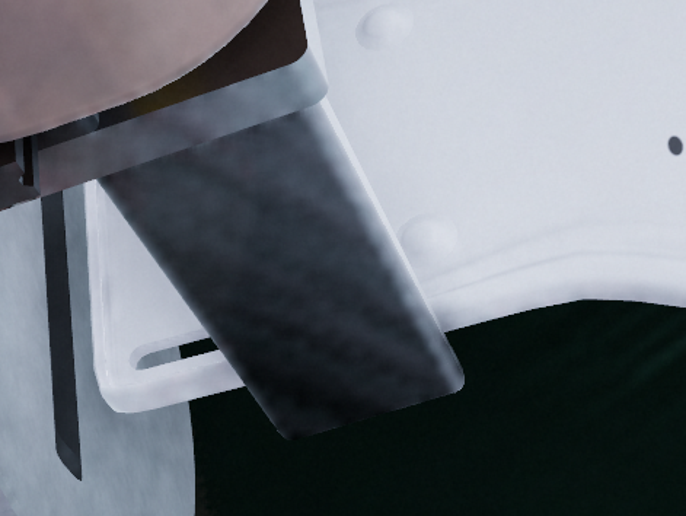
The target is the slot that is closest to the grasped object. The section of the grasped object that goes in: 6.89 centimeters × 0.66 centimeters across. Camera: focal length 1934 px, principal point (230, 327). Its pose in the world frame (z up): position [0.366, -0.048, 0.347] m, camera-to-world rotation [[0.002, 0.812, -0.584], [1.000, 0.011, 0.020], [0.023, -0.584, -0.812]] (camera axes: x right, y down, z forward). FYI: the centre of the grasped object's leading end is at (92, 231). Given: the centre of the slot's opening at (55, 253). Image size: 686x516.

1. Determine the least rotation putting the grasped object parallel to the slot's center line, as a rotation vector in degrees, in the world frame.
[0, 0, 0]

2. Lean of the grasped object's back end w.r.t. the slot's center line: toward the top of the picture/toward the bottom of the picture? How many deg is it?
0°

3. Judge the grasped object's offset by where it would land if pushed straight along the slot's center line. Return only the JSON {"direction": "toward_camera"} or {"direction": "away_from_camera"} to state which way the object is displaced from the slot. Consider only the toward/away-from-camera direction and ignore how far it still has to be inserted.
{"direction": "toward_camera"}

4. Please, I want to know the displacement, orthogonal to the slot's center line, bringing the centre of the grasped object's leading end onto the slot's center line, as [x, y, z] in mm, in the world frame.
[-0.1, 0.9, -2.2]

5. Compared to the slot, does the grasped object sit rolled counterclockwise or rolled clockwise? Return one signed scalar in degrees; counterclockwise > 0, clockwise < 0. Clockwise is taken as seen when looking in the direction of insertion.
-1

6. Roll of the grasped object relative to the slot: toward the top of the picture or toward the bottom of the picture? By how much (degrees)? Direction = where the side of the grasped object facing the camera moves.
up, 1°

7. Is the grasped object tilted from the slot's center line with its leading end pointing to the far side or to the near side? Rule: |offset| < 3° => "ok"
ok

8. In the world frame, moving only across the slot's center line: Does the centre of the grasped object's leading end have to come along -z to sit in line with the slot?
yes

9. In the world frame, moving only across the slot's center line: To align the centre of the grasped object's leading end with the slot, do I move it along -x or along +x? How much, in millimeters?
-x, 0.1 mm
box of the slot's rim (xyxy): [34, 69, 79, 459]
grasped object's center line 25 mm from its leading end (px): (245, 182)
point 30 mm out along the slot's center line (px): (237, 194)
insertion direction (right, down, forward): [-0.93, 0.29, 0.23]
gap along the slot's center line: 7.2 mm
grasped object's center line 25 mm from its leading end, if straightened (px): (245, 181)
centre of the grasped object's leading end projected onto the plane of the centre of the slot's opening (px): (49, 245)
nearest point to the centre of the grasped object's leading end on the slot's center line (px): (98, 239)
